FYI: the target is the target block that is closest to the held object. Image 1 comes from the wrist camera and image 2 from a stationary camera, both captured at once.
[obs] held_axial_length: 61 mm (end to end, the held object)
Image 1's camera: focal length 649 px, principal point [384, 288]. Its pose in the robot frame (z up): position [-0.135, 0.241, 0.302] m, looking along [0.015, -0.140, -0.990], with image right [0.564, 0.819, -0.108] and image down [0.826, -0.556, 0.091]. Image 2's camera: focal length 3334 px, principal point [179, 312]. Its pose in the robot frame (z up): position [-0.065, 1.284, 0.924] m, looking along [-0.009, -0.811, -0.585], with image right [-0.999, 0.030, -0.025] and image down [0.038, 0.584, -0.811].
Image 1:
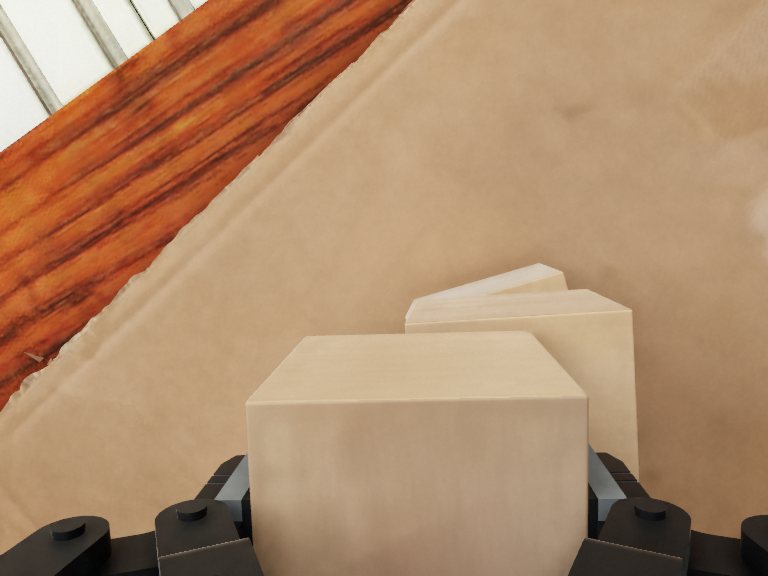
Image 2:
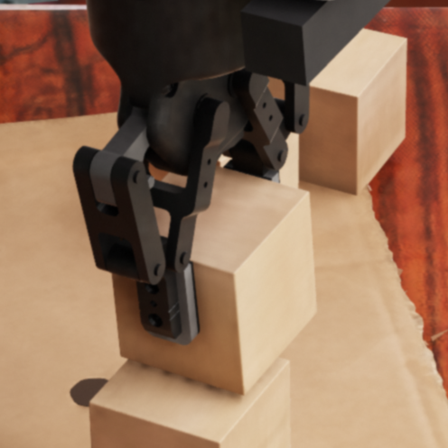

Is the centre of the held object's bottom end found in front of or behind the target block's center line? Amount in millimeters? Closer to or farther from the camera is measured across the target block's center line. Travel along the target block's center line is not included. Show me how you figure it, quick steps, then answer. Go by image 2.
Image 2: leading end at [219, 334], target block at [190, 380]
Image 1: leading end at [419, 438], target block at [522, 423]
Let g be the gap along the axis, d the offset away from image 2's camera, and s the offset to the right in image 2
s ≈ 12.1 mm
In image 2 it looks 18.2 mm out along the axis: 0.8 g + 0.6 d = 18.2
In image 1 it looks -27.4 mm across the axis (right is positive): -0.97 d - 0.24 s = -27.4
Solving: g = 3.8 mm, d = 25.3 mm
Answer: 25.3 mm behind

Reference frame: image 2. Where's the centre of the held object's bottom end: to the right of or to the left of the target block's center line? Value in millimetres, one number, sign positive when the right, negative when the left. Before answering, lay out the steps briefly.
Leading end at [219, 334], target block at [190, 380]
Gap along the axis ≈ 3.8 mm
Pushed straight on, it lands at [219, 342]
Its miss has a component of 30.3 px to the right
Scale that way ≈ 2.5 px/mm
Offset = 30.3 / 2.5 = 12.1 mm
Answer: 12.1

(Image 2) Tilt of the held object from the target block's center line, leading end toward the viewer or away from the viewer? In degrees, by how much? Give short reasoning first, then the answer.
If it were straight, the held object would be seen about 54° from end-on
It's seen about 52° from end-on
Its back end leans 54 - 52 = 2° toward the viewer, so its leading end points away from the viewer
Answer: 2 degrees away

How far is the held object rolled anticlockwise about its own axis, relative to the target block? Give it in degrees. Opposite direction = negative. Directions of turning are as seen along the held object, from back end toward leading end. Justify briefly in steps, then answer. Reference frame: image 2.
Across its leading end, its midline runs from [157, 316] to [281, 353]
Matched to the target block, that would run from [156, 317] to [283, 352]
So it's rolled about 2° clockwise
Answer: -2

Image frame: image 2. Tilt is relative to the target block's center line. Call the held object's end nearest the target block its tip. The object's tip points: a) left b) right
b

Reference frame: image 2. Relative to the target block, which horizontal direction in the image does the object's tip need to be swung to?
Left

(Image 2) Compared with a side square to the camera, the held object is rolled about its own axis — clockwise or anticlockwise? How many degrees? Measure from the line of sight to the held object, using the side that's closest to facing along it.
33 degrees clockwise
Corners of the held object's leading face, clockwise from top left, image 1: [304, 335], [529, 330], [531, 539], [314, 540]
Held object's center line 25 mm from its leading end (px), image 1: [419, 475]
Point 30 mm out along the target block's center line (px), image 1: [536, 463]
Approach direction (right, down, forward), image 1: [0.11, -0.09, 0.99]
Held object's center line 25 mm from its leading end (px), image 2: [214, 285]
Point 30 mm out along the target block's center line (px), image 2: [188, 319]
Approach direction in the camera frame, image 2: [0.03, 0.81, 0.58]
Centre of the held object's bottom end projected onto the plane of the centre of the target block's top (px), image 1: [419, 434]

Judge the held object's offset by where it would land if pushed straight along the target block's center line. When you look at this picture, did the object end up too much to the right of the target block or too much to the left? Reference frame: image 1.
left

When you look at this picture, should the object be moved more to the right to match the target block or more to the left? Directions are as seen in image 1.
right
